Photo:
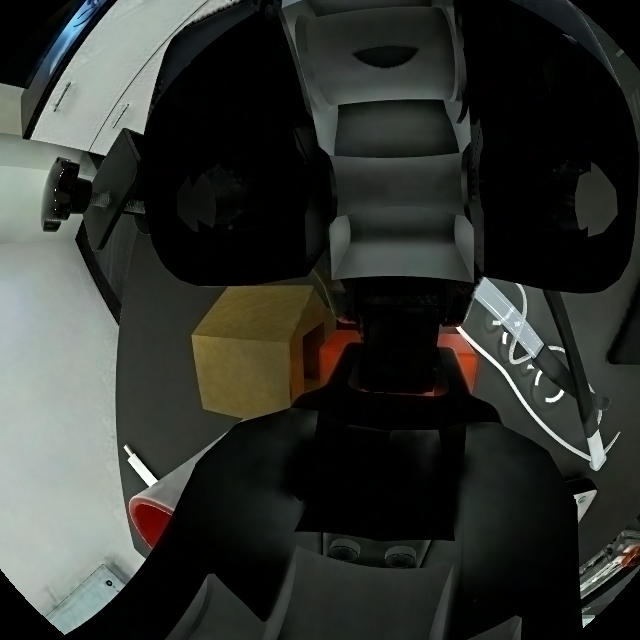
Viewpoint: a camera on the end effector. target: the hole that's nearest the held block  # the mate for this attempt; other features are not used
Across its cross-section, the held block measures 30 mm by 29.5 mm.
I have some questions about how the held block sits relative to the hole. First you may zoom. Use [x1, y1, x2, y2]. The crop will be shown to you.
[240, 260, 510, 530]
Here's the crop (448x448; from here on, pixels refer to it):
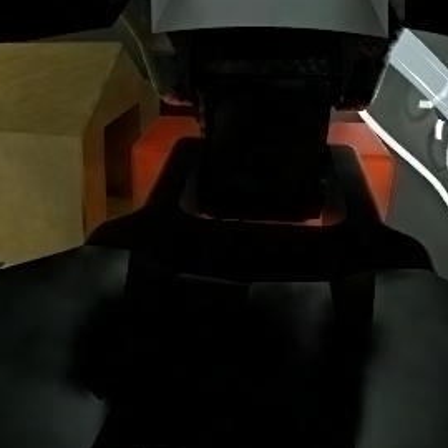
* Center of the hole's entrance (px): (125, 168)
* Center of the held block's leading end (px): (146, 180)
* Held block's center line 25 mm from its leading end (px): (239, 186)
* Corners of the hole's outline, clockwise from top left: (103, 127), (139, 101), (141, 198), (108, 246)
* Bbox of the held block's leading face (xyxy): [129, 114, 159, 255]
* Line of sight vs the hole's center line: 73 degrees
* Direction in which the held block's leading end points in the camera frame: [-0.96, -0.03, 0.28]
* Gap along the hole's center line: 5.1 mm
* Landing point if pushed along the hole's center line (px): (128, 179)

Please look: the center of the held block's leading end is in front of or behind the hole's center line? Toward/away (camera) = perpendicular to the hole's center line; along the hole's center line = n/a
Behind

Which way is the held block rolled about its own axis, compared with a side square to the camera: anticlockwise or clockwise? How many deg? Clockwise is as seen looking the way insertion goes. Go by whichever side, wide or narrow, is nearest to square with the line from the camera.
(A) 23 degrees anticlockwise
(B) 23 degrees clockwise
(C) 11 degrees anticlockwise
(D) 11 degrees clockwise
A

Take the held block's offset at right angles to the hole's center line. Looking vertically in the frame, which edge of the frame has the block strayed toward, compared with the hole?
The bottom edge

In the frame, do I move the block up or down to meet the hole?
up

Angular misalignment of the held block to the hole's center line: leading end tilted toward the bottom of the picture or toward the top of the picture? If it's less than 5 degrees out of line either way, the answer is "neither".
neither
